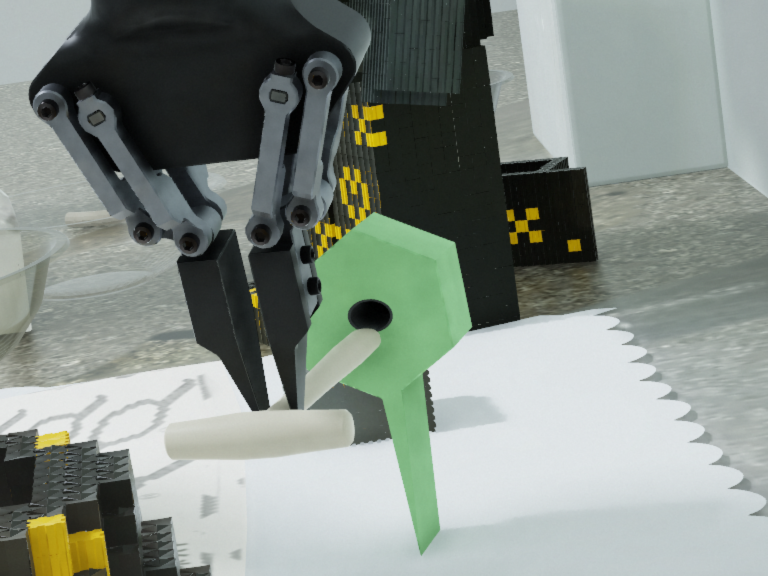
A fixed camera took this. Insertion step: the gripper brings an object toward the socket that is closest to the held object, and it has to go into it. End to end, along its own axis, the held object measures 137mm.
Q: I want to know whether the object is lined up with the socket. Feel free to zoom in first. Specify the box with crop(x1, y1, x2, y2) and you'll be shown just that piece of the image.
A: crop(320, 280, 420, 380)
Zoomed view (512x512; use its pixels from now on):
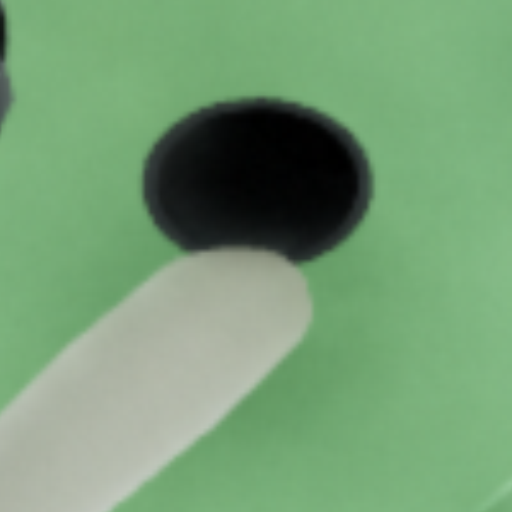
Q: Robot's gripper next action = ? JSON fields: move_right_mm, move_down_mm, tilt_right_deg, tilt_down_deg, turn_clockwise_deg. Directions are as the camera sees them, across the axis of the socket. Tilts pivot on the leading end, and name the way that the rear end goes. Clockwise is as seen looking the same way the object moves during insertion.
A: {"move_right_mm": -0.8, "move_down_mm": -5.6, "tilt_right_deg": 0, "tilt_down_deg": 1, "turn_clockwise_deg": 0}
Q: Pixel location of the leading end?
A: (247, 290)
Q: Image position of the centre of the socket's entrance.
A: (257, 183)
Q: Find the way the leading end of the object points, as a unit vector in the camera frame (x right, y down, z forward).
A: [0.23, -0.20, 0.95]
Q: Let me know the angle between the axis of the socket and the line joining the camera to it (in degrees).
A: 19
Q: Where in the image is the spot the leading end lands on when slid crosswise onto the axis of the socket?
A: (234, 205)
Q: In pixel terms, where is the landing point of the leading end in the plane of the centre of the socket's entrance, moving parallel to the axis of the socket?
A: (269, 268)
